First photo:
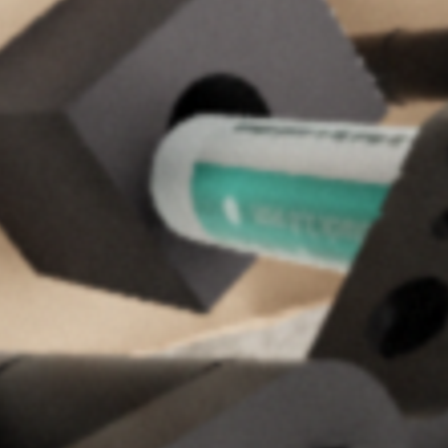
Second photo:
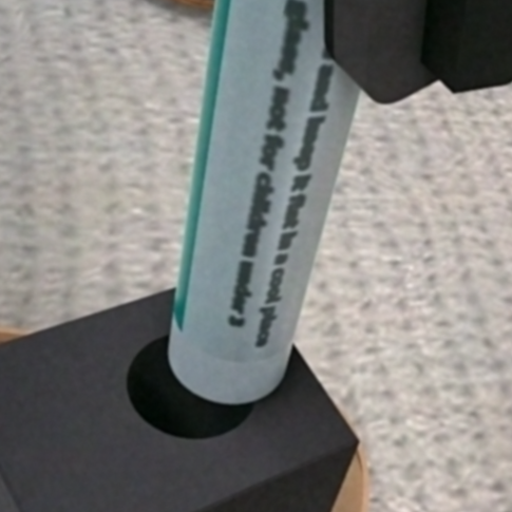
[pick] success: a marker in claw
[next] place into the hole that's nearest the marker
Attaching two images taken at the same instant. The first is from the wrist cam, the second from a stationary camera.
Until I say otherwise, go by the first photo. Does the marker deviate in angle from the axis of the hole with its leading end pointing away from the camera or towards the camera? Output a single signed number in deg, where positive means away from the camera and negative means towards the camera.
1
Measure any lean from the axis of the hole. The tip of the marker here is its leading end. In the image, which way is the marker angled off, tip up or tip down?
Tip up
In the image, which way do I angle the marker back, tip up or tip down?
Tip down
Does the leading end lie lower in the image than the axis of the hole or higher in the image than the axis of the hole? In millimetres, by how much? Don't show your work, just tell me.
5.1 mm lower
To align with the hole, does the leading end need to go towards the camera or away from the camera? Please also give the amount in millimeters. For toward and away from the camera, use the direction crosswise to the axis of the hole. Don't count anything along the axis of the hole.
3.7 mm away
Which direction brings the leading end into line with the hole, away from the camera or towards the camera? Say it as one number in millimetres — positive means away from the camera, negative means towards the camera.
3.7
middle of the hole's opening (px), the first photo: (222, 140)
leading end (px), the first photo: (202, 177)
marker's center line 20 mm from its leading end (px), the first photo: (295, 190)
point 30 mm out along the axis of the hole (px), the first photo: (373, 139)
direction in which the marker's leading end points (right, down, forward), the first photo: [-0.66, 0.03, 0.75]
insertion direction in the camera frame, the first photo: [-0.66, 0.08, 0.74]
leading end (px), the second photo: (227, 358)
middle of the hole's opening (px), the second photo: (193, 383)
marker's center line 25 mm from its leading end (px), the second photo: (252, 236)
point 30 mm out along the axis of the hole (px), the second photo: (213, 241)
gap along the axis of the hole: 0.8 mm
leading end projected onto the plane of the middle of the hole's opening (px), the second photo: (227, 361)
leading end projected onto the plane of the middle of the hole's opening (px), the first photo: (199, 177)
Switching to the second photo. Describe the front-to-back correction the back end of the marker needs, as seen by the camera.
Leaning toward the camera
